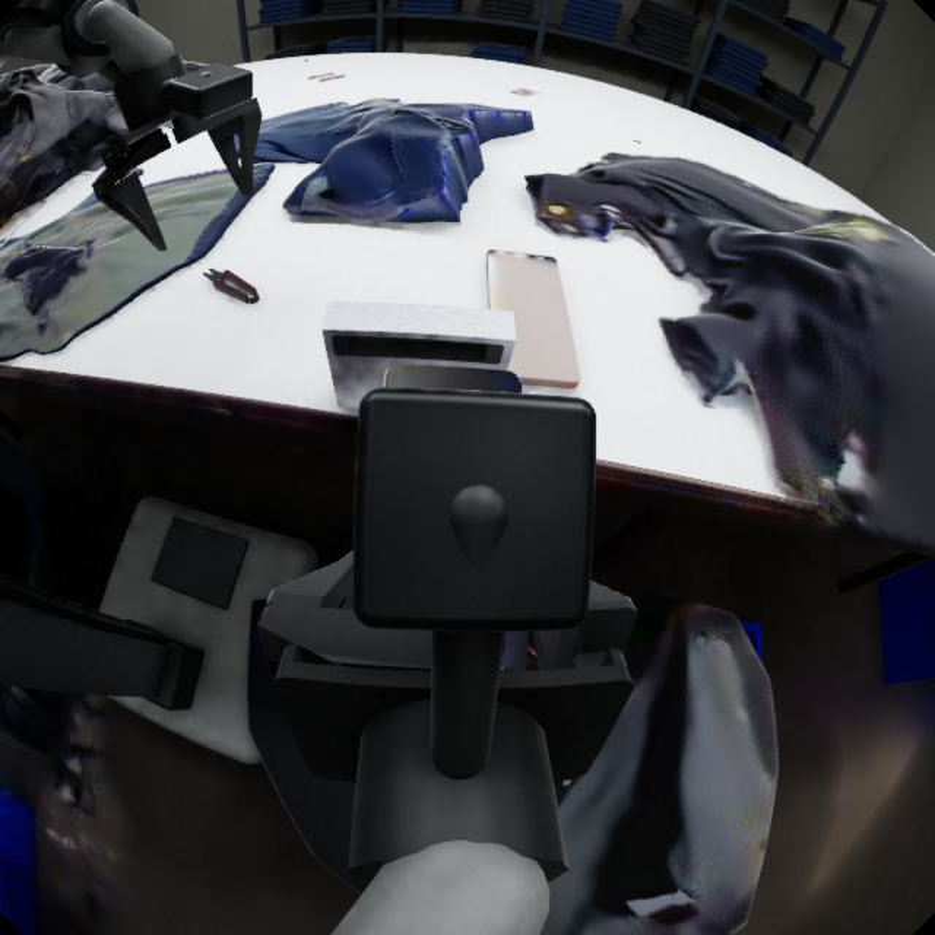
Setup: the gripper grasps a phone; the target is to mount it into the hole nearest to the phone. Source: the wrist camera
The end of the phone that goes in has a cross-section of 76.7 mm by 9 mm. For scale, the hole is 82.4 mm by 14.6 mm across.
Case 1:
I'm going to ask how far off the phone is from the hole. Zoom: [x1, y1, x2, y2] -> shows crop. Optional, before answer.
[320, 210, 640, 530]
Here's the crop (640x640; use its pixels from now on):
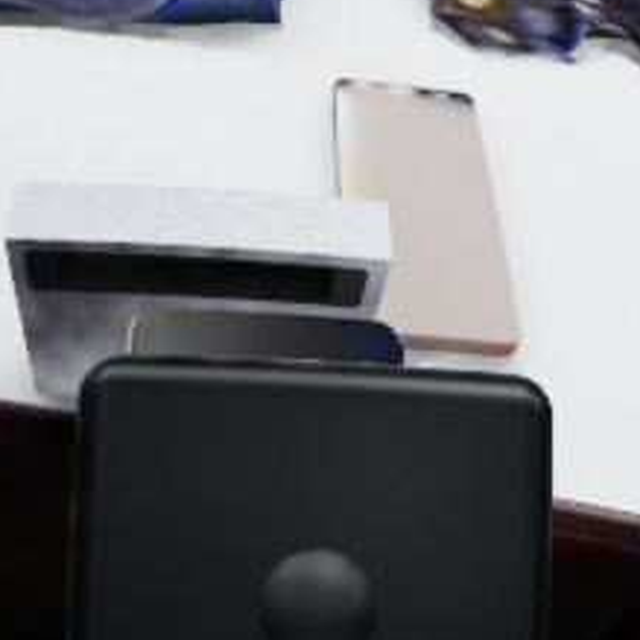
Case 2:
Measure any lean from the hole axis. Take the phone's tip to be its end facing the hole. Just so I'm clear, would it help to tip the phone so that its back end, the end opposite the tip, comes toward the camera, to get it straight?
Yes
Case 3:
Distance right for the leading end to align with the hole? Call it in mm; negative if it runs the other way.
-21.7
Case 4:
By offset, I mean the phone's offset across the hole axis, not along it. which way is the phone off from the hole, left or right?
right
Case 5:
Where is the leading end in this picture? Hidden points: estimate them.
[267, 319]
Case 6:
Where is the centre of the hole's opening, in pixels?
[194, 277]
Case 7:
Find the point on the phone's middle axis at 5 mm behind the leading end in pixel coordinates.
[267, 333]
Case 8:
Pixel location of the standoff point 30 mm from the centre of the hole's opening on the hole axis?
[187, 358]
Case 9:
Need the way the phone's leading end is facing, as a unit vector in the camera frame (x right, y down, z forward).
[0.02, -0.94, 0.34]
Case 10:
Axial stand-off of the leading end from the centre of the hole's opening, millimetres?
15.5 mm
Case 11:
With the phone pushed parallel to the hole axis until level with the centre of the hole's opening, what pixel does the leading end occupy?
[268, 278]
